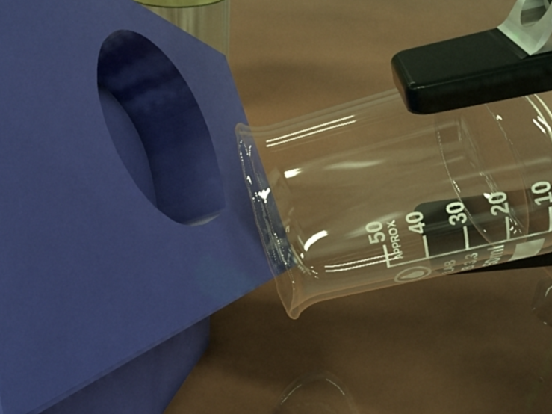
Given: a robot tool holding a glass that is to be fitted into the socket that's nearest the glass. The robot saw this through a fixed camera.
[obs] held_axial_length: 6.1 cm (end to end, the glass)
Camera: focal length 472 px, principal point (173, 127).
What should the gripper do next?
Swing the glass's rear end 5° up in the image and 15° toward the camera, pivoting on its leading end. Move the glass 29.0 mm up in the image and 15.0 mm toward the camera. Then push it straight in.
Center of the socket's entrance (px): (170, 131)
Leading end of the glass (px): (264, 223)
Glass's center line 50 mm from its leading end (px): (475, 171)
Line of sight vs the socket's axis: 64°
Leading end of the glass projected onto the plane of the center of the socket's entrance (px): (234, 233)
